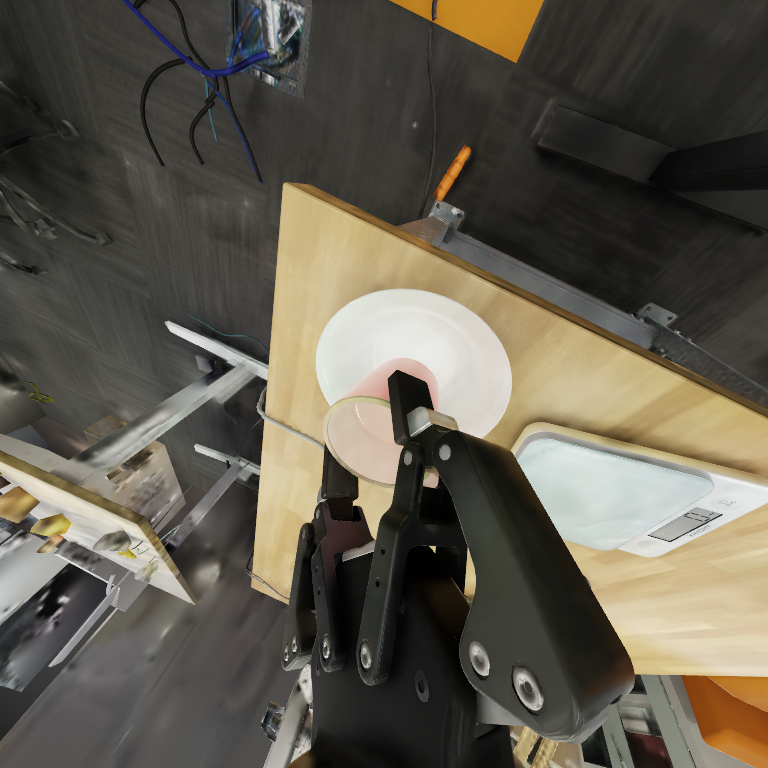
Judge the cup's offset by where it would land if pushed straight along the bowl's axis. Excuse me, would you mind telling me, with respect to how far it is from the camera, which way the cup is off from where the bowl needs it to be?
Too near the camera
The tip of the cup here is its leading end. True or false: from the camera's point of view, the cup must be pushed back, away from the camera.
True
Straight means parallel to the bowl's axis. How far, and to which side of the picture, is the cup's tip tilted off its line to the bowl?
5° to the right
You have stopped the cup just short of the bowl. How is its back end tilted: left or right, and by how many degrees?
Left, 5°
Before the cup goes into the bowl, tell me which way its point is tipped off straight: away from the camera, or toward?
Away
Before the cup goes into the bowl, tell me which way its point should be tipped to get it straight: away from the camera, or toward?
Toward
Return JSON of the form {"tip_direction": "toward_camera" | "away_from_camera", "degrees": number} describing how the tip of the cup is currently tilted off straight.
{"tip_direction": "away_from_camera", "degrees": 3}
